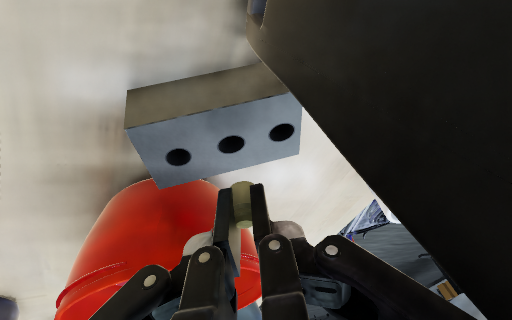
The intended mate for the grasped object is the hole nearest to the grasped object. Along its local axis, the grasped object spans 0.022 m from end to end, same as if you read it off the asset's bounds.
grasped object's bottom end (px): (242, 187)
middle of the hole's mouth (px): (231, 144)
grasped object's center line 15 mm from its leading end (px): (244, 212)
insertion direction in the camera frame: [-0.26, -0.71, 0.65]
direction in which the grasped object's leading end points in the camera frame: [-0.08, -0.72, 0.69]
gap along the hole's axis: 29 mm
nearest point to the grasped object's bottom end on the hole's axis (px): (242, 183)
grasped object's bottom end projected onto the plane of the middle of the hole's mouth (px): (231, 148)
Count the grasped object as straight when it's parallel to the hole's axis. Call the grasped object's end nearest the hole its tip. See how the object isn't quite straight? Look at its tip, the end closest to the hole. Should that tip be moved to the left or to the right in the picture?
Left
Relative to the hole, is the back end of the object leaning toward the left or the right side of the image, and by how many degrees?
Toward the left side, 10 degrees
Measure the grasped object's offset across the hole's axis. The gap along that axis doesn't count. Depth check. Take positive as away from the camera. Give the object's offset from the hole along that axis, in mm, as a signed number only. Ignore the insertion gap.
+3
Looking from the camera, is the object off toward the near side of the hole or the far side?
Far side
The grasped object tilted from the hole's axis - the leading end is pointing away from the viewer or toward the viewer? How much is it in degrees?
3 degrees away
